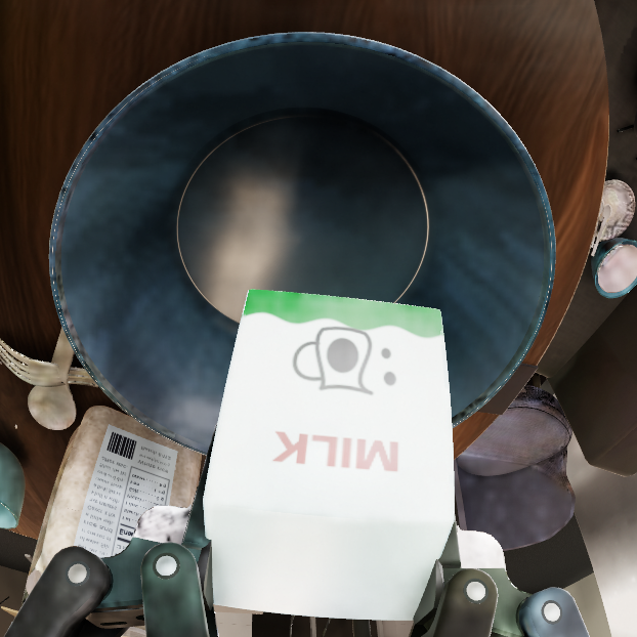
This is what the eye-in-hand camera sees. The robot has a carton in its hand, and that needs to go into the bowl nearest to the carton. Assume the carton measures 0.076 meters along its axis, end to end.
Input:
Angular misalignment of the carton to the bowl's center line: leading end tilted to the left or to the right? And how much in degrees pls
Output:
right, 9 degrees
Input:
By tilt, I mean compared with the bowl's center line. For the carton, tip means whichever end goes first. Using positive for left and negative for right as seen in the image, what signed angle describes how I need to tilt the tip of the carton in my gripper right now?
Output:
9°
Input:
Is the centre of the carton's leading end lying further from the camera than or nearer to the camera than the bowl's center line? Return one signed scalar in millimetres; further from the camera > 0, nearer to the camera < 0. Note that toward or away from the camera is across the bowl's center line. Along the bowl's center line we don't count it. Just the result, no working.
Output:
1.5
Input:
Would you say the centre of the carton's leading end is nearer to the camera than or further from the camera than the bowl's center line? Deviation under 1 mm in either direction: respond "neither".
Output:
further
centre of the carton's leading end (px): [337, 349]
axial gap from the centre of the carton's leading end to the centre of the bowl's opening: 12.2 mm
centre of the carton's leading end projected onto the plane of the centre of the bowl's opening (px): [334, 324]
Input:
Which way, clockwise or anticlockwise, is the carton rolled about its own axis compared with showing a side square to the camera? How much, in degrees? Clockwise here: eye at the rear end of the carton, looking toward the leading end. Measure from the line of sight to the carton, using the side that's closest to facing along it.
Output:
clockwise, 3 degrees
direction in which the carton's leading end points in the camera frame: [0.10, -0.89, 0.44]
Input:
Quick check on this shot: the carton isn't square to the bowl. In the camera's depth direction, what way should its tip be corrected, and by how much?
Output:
Away from the camera, 16°
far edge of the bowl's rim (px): [323, 466]
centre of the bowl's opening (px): [306, 323]
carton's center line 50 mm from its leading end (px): [323, 515]
